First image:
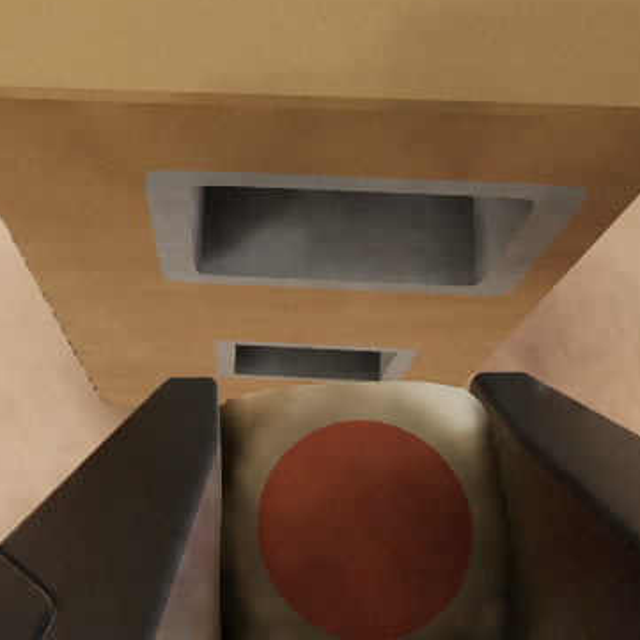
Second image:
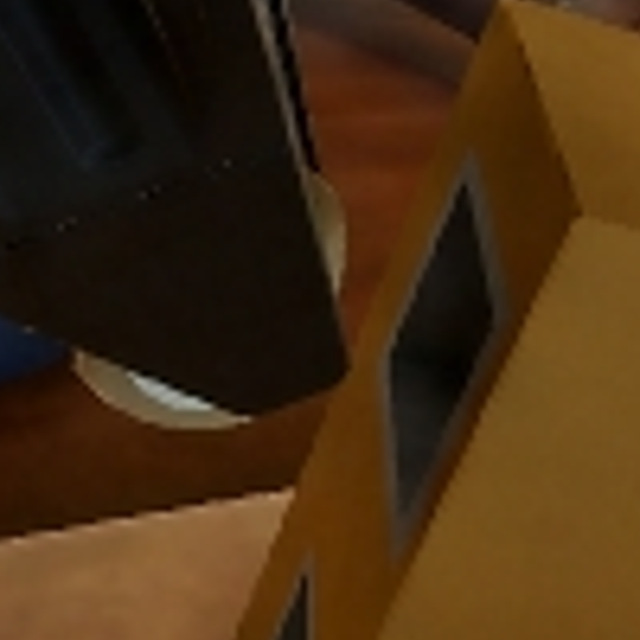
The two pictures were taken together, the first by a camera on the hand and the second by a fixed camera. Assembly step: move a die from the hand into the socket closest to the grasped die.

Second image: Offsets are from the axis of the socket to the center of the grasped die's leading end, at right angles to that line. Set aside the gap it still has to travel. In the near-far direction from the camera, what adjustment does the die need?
Move it farther from the camera.
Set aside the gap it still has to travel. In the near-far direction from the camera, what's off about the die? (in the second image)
It's too near the camera.
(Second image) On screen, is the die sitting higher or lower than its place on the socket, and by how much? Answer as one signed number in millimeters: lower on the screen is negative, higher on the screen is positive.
+2.5 mm
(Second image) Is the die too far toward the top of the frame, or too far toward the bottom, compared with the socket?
Too far toward the top
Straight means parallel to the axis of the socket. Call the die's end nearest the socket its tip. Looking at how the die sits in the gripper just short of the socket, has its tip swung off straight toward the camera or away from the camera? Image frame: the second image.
Its tip has swung 4° away from the camera.
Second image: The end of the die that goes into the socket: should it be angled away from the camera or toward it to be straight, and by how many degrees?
Toward the camera, 4°
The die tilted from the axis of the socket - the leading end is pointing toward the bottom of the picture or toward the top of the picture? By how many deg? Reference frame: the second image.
up, 4 degrees
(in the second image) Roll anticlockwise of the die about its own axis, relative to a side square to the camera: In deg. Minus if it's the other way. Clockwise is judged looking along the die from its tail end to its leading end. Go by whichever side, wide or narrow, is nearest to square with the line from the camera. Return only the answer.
-36
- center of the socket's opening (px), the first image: (347, 240)
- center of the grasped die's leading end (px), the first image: (341, 400)
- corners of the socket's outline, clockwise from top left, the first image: (186, 184), (542, 198), (478, 287), (195, 274)
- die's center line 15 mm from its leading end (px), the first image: (355, 596)
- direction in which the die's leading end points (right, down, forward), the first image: [-0.03, -0.96, 0.29]
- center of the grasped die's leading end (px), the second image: (314, 292)
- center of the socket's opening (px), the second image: (434, 341)
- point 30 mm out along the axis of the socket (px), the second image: (149, 284)
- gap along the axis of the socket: 14.1 mm
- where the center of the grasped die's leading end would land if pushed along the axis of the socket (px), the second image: (443, 318)
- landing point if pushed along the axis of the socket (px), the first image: (344, 231)
